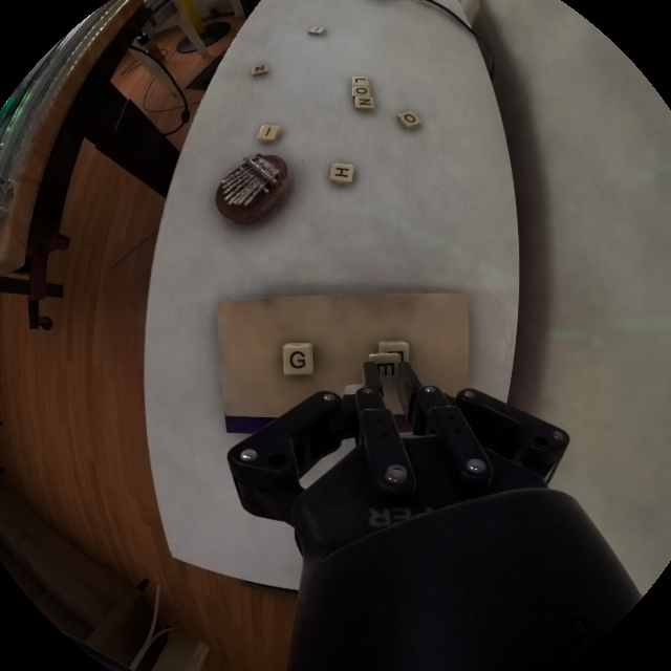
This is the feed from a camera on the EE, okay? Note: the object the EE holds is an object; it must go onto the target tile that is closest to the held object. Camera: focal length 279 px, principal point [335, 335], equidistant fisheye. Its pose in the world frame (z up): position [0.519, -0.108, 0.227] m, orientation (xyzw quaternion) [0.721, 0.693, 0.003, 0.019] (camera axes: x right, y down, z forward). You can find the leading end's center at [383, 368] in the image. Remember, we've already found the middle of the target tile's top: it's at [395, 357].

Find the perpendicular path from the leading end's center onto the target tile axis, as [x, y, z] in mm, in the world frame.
[-5.3, 10.3, 0.0]
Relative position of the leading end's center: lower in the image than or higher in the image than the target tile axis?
lower
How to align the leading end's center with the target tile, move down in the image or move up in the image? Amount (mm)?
6 mm up
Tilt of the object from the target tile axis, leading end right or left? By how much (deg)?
Hard to tell from this view: probably between 16 degrees left and 18 degrees right. I'd look again from closer, or from another side.
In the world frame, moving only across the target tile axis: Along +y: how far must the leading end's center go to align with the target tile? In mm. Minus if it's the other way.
+10
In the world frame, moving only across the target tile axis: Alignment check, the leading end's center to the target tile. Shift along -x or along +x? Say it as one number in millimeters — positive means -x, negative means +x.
+5
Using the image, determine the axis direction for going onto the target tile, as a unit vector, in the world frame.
[0.00, 0.00, -1.00]
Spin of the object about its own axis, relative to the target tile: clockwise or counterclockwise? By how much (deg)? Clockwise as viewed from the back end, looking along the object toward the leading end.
1 degree counterclockwise
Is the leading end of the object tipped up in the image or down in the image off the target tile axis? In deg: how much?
Unclear from this view: somewhere between 30 degrees up and 3 degrees down. A closer look or another angle would help.
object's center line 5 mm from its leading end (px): [384, 369]
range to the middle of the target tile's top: 19.3 cm
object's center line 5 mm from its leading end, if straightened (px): [384, 369]
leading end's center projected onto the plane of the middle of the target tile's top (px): [380, 365]
